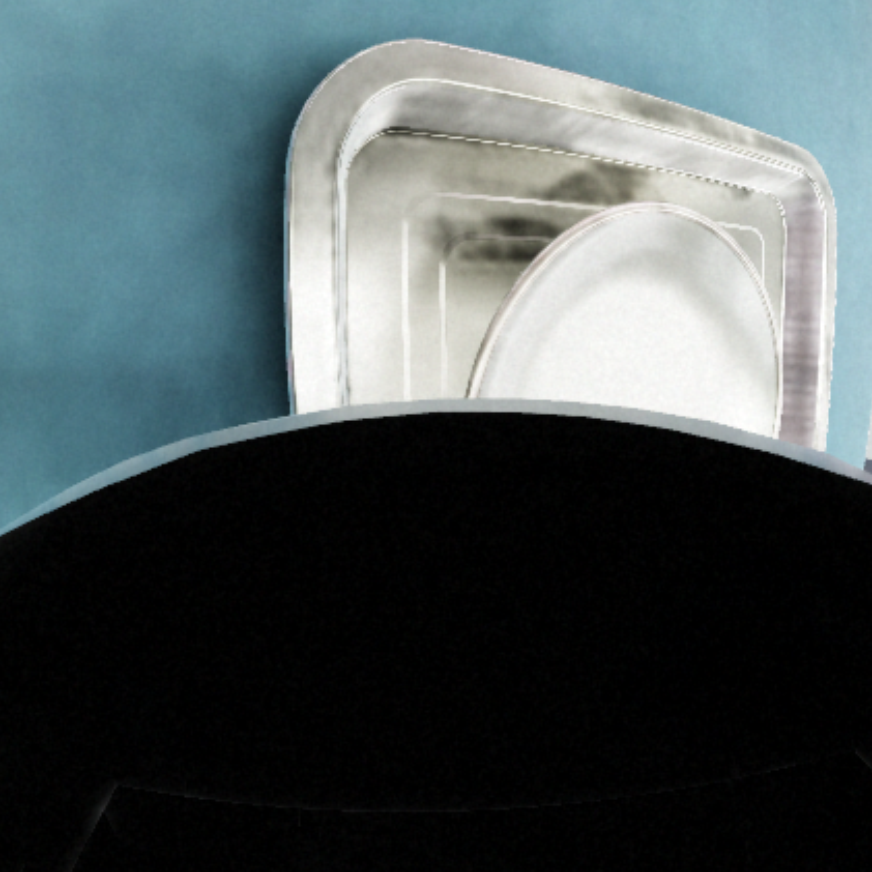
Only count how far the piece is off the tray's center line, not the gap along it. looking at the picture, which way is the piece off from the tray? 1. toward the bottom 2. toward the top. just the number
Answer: 1

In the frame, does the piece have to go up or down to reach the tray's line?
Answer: It has to go up in the frame.

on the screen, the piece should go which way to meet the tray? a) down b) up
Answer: b

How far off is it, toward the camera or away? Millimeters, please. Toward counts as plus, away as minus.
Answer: +18 mm

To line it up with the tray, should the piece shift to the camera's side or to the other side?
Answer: the other side
